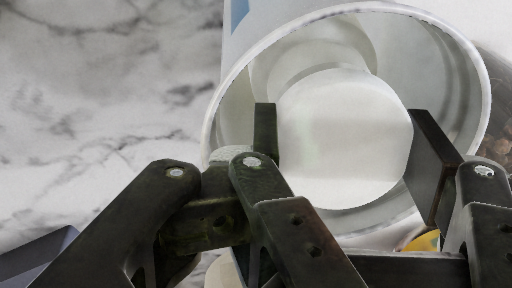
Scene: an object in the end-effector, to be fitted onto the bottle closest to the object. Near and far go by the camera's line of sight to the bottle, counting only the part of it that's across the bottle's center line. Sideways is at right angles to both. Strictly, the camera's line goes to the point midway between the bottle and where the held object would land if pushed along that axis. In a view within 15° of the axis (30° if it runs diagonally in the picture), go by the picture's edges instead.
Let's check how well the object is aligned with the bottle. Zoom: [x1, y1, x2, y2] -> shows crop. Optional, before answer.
[200, 0, 450, 250]
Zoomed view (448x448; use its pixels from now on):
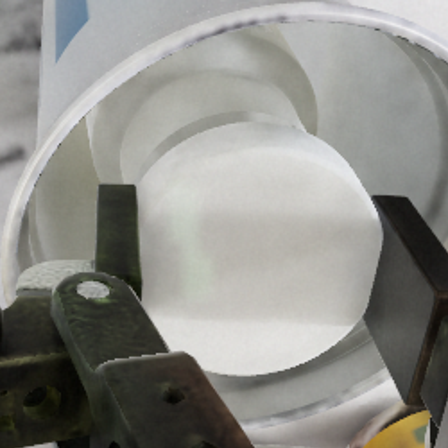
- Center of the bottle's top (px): (226,197)
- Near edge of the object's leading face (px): (203,129)
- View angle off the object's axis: 28 deg
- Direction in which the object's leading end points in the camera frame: [-0.02, -0.47, 0.88]
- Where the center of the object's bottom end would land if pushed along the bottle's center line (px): (224,186)
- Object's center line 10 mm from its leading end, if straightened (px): (256,271)
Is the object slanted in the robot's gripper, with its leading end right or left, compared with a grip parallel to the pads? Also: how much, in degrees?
1 deg left
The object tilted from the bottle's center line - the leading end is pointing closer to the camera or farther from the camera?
Farther
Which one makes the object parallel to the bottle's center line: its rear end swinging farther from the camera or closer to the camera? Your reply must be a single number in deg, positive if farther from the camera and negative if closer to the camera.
12
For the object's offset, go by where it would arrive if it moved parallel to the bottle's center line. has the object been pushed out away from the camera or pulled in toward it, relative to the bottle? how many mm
pulled in toward the camera, 2.9 mm
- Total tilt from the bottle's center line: 12 deg
